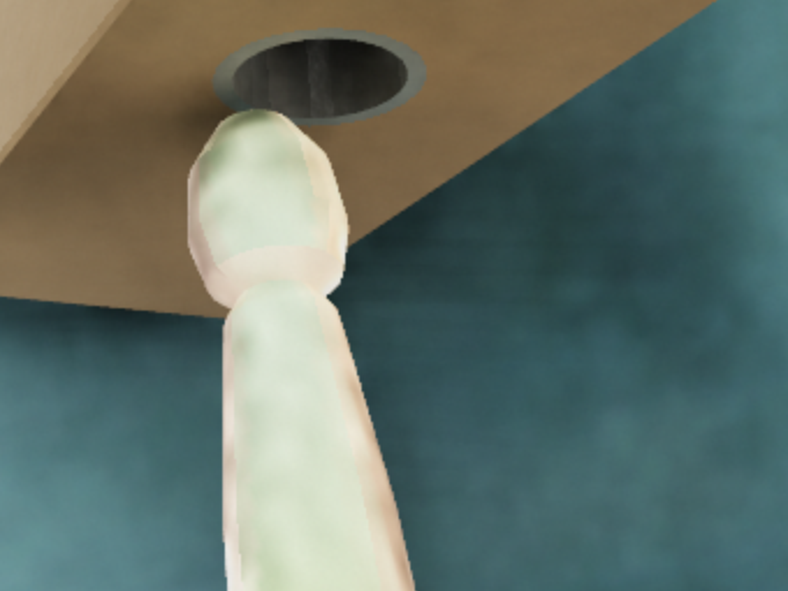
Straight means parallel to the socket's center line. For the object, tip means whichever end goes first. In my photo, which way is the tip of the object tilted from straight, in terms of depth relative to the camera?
Away from the camera
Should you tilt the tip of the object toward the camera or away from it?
toward
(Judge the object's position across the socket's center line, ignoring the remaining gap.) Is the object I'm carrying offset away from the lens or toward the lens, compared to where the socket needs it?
It's offset away from the lens.
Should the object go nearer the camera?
Yes
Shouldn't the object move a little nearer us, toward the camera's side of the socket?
Yes
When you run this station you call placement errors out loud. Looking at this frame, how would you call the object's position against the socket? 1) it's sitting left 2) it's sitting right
1
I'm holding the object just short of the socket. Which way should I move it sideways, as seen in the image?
Right.
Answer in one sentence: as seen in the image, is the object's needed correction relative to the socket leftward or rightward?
Its needed correction is rightward.
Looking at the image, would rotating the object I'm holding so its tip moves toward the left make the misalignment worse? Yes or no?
Yes
